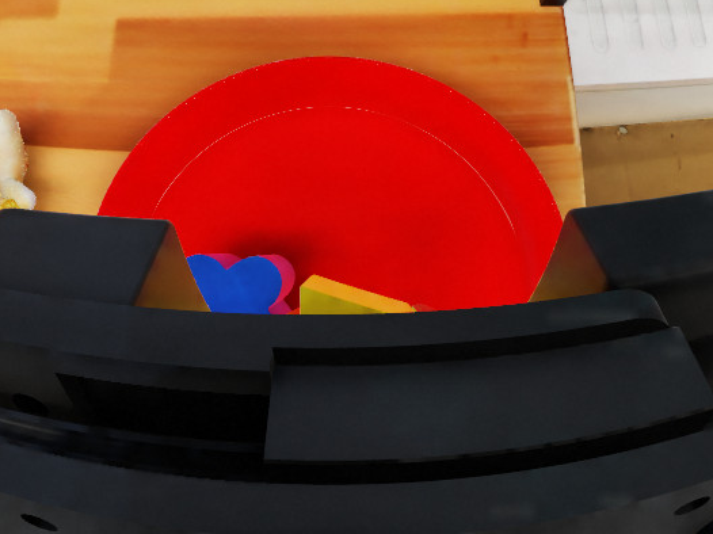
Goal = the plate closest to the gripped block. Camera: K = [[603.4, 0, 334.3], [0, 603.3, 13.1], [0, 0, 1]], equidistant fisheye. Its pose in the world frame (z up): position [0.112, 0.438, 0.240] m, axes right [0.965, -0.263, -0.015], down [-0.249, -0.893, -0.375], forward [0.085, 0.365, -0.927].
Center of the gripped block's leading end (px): (361, 354)
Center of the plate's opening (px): (326, 299)
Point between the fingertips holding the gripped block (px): (357, 318)
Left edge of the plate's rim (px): (87, 284)
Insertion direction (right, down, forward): [0.01, 0.37, 0.93]
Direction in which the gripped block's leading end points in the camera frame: [0.03, 0.36, 0.93]
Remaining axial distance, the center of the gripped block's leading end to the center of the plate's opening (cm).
Hard to tell from nearly end-on: roughly 2.90 to 5.20 cm. A side view would settle it.
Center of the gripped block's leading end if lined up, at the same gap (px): (321, 313)
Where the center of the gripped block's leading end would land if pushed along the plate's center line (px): (357, 333)
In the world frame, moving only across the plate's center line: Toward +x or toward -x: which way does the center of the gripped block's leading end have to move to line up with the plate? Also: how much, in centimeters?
-x, 0.75 cm
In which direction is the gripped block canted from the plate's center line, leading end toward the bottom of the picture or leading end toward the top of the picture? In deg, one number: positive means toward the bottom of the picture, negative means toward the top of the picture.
-1
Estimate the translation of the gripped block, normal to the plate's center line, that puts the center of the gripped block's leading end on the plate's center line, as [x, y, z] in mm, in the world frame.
[-7.5, 14.8, 0.0]
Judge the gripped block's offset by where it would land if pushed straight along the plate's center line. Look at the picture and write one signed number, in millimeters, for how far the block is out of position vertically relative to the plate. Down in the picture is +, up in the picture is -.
+12.3 mm
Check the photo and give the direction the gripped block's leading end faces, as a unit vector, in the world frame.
[0.02, 0.01, -1.00]
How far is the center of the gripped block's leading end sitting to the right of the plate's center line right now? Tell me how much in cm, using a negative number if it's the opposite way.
+1.11
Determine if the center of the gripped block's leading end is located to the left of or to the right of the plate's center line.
Right
